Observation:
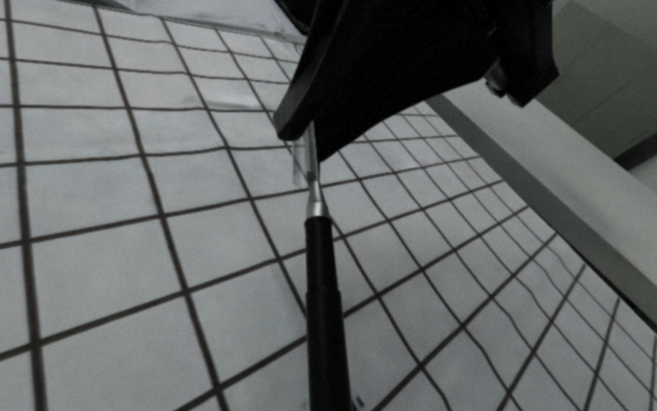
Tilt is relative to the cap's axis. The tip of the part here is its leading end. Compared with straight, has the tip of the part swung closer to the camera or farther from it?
closer

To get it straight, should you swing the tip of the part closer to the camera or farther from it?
farther

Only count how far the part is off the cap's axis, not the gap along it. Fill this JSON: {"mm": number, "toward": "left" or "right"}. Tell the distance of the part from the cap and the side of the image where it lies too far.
{"mm": 3, "toward": "right"}

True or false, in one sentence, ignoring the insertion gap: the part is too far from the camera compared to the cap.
False, it is not too far from the camera.
